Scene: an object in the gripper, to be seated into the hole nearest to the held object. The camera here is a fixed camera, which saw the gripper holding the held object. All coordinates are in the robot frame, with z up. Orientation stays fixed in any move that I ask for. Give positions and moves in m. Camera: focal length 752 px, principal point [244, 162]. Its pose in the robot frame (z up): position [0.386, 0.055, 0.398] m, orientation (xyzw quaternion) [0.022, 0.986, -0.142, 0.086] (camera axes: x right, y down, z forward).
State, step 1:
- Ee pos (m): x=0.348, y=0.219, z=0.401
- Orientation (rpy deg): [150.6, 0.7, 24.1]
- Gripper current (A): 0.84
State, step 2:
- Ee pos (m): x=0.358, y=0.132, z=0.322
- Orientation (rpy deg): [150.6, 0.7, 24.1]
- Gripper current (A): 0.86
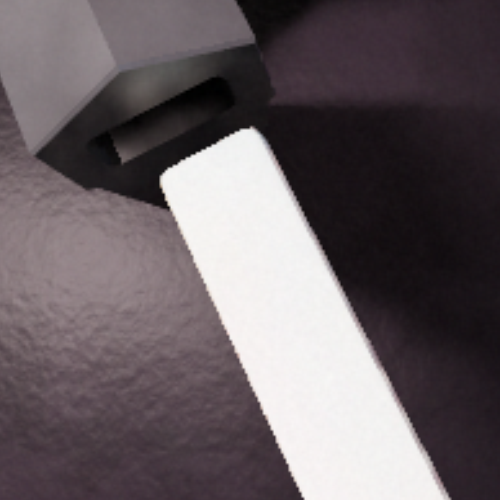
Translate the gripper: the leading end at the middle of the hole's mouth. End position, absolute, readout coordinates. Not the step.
x=0.363, y=0.128, z=0.321

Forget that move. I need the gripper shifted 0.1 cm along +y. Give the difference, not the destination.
x=0.000, y=0.001, z=0.000
